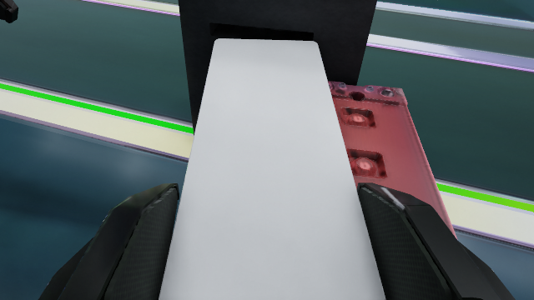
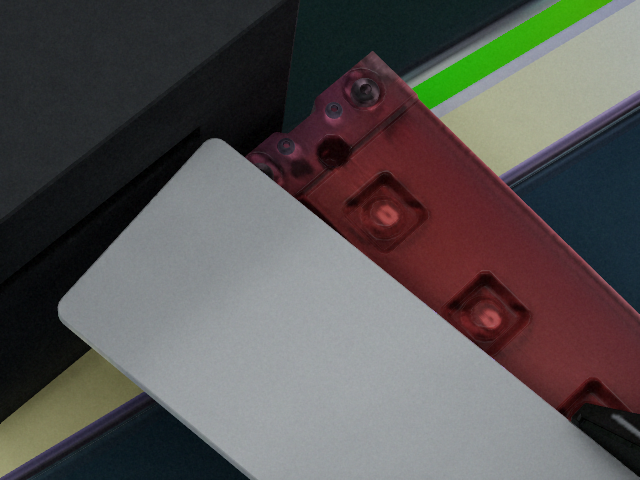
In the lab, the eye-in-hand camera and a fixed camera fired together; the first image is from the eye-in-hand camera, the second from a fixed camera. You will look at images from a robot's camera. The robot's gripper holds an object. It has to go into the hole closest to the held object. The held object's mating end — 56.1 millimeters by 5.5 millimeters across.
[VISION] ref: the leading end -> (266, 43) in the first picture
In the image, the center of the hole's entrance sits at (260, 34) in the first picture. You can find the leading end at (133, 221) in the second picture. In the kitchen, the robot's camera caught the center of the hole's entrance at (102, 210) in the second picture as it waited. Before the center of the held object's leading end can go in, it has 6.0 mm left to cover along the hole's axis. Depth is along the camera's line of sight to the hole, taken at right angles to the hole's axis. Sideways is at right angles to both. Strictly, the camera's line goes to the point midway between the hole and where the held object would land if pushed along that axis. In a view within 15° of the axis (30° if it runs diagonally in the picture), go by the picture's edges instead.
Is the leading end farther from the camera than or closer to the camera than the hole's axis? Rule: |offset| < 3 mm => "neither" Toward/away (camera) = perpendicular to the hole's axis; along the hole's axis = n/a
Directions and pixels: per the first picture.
neither
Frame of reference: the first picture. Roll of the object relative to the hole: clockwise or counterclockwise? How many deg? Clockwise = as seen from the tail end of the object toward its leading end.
0 deg
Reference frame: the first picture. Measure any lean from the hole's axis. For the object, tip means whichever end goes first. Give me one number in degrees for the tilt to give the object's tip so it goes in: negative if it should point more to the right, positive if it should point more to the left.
-10°
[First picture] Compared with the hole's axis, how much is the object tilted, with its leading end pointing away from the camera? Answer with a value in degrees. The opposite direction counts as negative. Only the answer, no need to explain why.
-1
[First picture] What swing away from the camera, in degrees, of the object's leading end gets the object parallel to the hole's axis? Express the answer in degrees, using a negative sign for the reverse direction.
1
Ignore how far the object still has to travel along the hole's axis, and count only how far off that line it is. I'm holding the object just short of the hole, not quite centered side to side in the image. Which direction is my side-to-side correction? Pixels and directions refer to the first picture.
Leftward.
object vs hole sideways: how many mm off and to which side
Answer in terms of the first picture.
5 mm, right
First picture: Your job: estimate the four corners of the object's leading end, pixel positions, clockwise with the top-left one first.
(216, 38), (315, 40), (314, 49), (217, 46)
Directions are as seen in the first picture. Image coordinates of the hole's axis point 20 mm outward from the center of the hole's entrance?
(255, 48)
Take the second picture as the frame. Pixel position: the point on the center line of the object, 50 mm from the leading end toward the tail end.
(303, 361)
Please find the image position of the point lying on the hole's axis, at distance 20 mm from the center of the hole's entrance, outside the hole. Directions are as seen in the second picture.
(160, 273)
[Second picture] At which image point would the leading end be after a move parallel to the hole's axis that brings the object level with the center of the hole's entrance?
(116, 203)
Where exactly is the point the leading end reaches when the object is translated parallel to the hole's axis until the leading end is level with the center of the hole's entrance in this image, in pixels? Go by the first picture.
(267, 39)
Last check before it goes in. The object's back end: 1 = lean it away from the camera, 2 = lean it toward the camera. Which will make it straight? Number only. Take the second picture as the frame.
2
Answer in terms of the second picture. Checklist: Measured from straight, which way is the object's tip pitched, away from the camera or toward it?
The tip is pitched 6° toward the camera.
